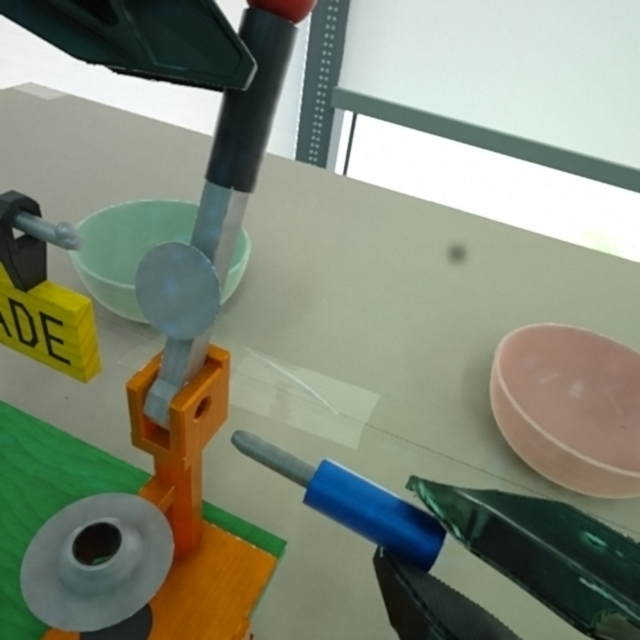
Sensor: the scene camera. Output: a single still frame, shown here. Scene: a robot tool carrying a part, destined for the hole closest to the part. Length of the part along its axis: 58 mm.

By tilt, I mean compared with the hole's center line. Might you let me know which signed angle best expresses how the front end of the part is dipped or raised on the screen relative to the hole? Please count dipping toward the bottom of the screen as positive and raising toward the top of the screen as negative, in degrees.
-3°

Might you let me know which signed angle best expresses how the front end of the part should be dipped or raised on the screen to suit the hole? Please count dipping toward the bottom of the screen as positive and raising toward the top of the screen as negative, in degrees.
+3°

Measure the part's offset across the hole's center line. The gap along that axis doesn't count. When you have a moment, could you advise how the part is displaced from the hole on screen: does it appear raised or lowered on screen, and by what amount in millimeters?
Lowered, 3 mm

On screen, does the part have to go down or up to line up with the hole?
Up

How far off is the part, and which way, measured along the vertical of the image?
3 mm toward the bottom
